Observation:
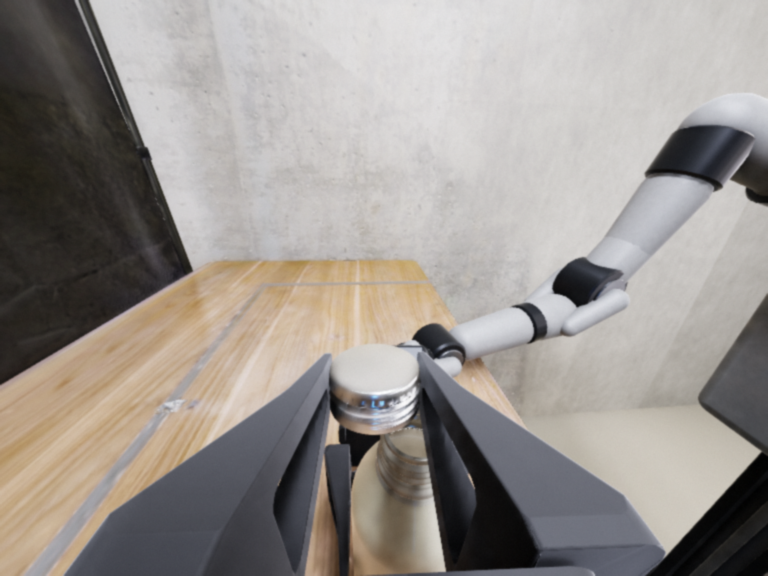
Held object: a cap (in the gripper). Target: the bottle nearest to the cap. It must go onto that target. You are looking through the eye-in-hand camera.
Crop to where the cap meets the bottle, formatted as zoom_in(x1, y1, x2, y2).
zoom_in(220, 310, 480, 570)
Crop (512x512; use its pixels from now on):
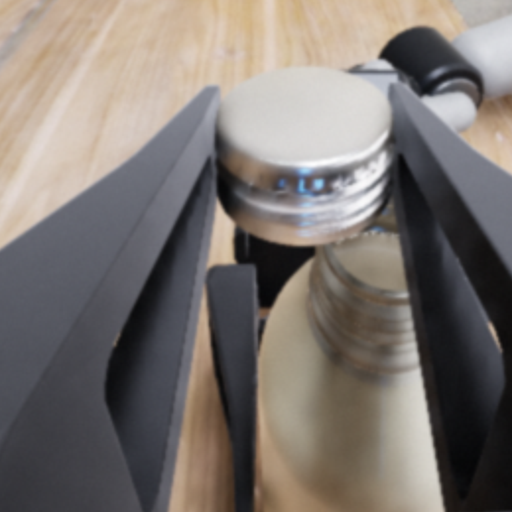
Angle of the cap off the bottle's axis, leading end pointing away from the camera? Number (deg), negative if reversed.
-8
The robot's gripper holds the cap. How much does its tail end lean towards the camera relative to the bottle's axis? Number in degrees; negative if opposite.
-8
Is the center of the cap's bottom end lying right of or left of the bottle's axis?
left
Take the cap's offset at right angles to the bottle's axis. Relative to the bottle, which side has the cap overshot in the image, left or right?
Left
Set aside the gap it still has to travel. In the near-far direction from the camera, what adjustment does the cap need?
Move it farther from the camera.
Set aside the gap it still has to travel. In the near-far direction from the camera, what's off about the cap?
It's too near the camera.
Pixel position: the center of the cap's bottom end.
(305, 174)
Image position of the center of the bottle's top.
(387, 230)
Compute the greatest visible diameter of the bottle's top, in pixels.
141 px
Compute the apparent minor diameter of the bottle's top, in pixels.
117 px
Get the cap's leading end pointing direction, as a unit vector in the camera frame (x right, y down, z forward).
[-0.01, 0.96, 0.27]
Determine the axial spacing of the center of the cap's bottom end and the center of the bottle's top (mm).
22.4 mm
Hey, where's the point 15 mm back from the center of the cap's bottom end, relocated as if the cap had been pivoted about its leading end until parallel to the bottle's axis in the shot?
(305, 120)
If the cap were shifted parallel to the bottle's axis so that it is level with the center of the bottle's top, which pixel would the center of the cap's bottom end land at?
(304, 244)
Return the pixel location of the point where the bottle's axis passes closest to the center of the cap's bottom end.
(395, 161)
